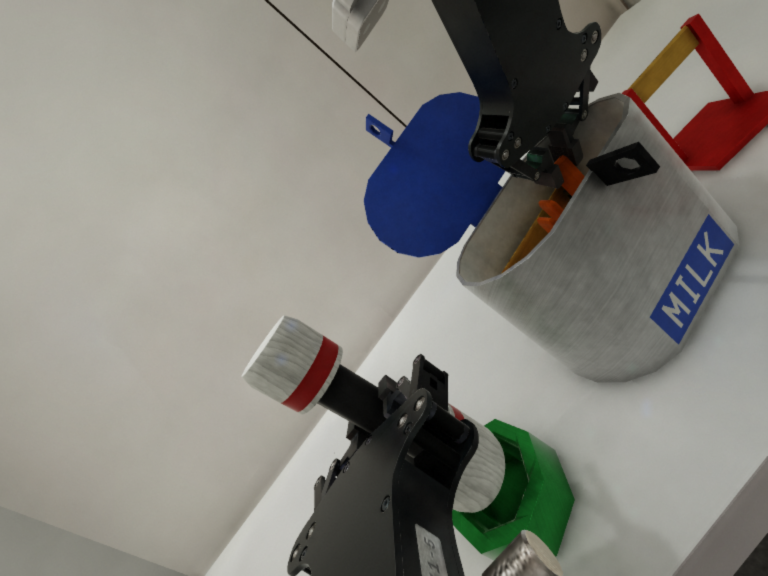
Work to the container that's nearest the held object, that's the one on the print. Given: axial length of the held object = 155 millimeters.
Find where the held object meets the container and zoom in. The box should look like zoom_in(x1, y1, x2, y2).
zoom_in(190, 126, 640, 576)
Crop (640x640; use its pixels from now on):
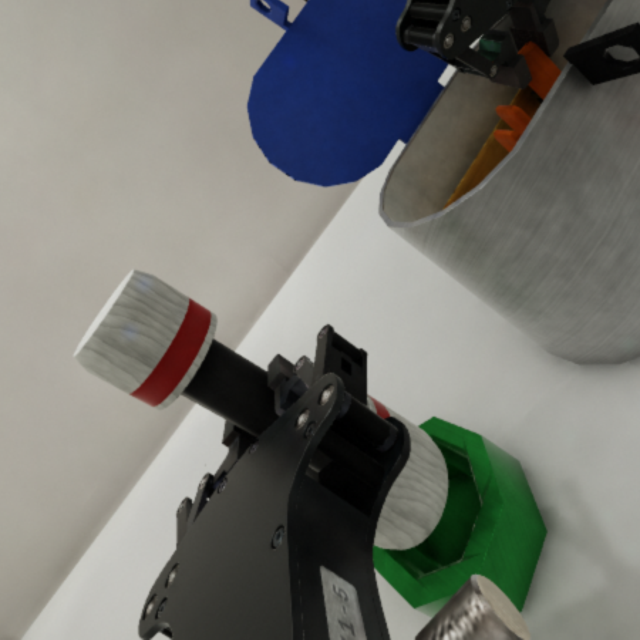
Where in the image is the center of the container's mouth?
(424, 500)
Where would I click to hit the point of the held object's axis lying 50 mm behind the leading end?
(321, 439)
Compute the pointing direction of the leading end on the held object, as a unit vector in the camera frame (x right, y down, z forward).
[0.78, 0.57, 0.27]
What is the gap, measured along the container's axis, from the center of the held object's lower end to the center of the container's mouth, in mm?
16.6 mm
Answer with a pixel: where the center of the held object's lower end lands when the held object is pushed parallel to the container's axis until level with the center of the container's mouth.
(430, 503)
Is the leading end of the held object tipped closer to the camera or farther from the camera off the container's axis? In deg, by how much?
farther, 1 degree
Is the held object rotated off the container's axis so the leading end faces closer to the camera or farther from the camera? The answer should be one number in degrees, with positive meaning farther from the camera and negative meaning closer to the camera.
1
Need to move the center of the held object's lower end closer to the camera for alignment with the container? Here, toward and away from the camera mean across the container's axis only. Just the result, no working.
no
